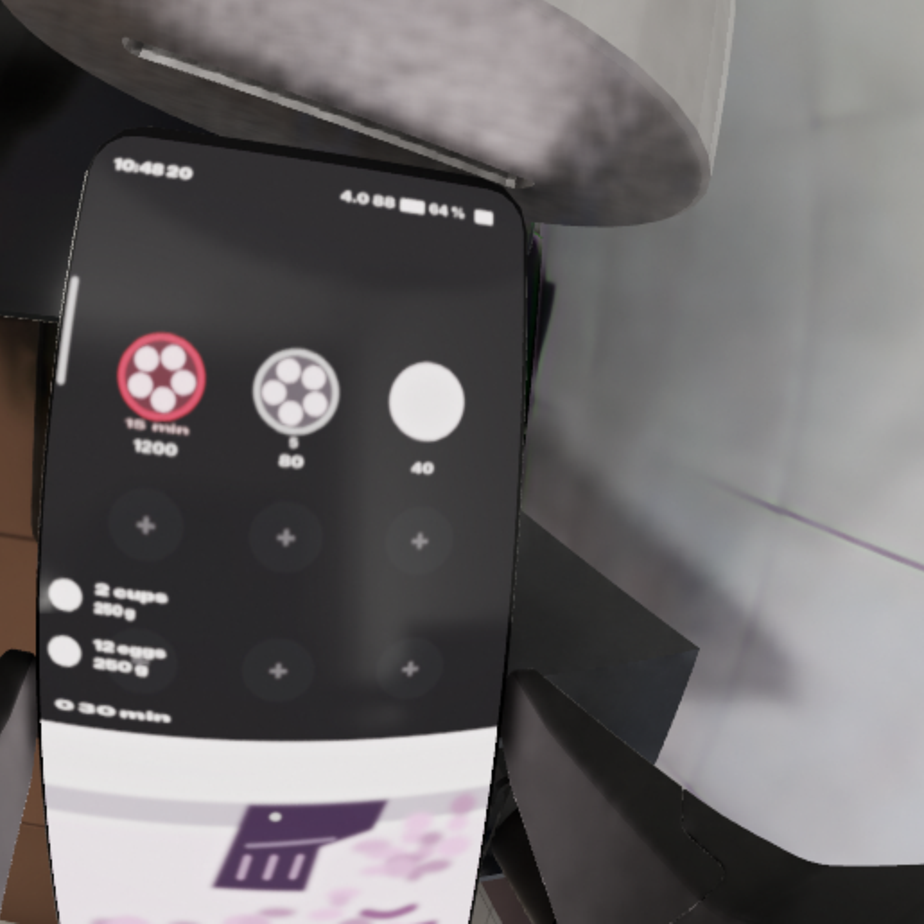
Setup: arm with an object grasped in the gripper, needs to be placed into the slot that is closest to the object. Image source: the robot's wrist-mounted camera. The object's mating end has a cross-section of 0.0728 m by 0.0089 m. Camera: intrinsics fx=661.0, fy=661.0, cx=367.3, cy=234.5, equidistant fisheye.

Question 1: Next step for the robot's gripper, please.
Tilt the object's tail end 11 deg left and 13 deg farther from the camera, pivoting on its leading end. Then slide it straight in.
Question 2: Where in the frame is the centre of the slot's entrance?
[331, 114]
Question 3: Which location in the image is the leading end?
[318, 155]
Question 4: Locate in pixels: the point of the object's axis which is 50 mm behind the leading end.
[291, 469]
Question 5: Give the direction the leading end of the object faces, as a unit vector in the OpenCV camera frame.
[0.06, -0.95, 0.29]
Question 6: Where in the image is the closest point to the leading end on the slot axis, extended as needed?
[318, 155]
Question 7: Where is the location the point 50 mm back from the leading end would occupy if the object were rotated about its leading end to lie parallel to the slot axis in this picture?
[228, 445]
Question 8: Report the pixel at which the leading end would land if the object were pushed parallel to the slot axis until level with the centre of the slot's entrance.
[332, 115]
